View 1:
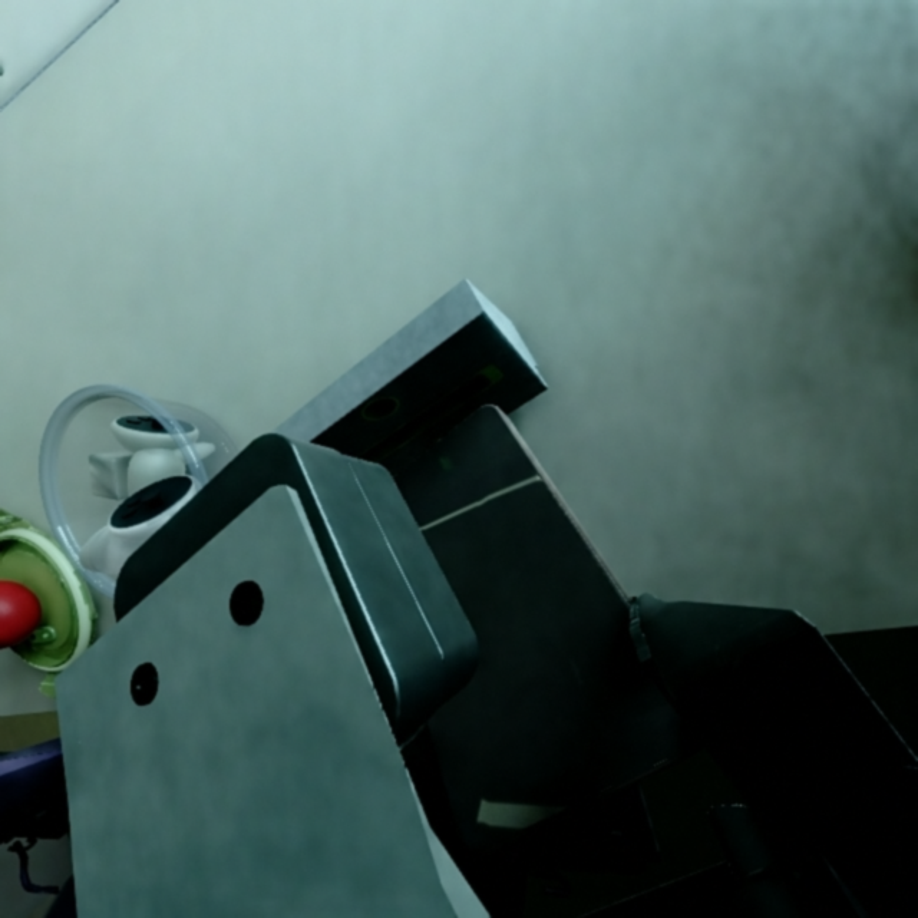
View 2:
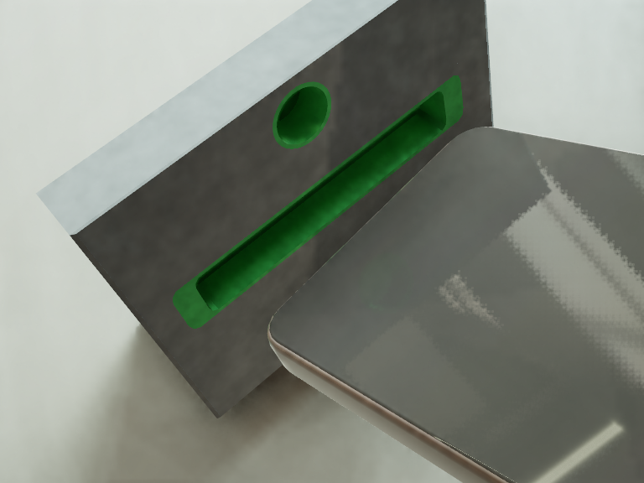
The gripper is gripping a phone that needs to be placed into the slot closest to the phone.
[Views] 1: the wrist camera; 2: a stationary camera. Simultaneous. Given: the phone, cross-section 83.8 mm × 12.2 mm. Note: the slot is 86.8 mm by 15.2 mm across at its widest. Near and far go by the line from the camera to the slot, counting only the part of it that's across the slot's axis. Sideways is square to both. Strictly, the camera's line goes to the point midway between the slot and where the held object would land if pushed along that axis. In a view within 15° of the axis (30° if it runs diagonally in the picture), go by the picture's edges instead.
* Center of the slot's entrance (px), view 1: [417, 425]
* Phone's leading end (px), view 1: [431, 455]
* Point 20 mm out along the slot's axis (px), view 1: [431, 458]
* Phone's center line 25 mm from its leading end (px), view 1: [447, 491]
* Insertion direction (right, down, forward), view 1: [-0.39, -0.85, 0.36]
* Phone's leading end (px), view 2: [375, 234]
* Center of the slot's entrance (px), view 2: [330, 198]
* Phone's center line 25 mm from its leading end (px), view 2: [448, 260]
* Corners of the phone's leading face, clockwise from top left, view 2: [262, 319], [459, 128], [471, 162], [283, 351]
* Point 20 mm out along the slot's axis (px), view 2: [378, 237]
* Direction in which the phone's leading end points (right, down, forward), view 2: [-0.63, -0.26, 0.74]
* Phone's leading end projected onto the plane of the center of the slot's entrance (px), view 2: [330, 198]
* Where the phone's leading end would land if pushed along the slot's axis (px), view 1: [418, 425]

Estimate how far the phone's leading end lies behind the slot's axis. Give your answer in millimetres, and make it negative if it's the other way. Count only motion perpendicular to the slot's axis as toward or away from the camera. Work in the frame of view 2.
+0.2

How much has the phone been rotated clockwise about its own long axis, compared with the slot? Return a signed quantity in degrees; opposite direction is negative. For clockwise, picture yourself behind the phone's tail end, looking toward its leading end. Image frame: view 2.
+1

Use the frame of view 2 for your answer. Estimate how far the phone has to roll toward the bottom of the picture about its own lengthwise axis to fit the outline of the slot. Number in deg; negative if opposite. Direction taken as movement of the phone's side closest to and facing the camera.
+1

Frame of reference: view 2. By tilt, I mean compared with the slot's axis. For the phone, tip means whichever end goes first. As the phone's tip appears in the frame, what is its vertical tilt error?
Tip tilted down

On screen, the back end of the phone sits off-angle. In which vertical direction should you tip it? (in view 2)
Down

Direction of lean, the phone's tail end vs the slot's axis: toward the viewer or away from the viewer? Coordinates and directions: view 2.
Toward

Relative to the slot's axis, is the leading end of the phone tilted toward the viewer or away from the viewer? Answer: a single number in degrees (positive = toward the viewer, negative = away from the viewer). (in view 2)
-13

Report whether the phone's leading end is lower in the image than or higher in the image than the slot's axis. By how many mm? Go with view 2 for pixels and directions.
0.2 mm higher
